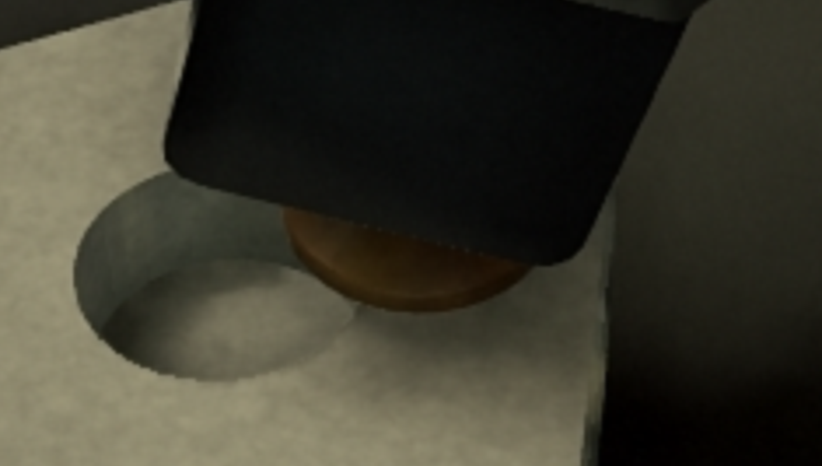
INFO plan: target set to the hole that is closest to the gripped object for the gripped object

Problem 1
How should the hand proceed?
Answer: Move the gripped object 11.0 mm left and 1.7 mm to the near side. Then guide it straight in.
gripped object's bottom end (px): [420, 213]
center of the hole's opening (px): [221, 268]
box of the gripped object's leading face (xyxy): [282, 115, 556, 317]
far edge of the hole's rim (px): [218, 161]
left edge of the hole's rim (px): [73, 275]
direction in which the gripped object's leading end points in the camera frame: [-0.09, 0.61, 0.79]
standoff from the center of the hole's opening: 1.9 mm
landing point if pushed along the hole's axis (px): [420, 236]
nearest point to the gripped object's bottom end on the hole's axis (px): [219, 245]
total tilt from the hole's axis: 0°
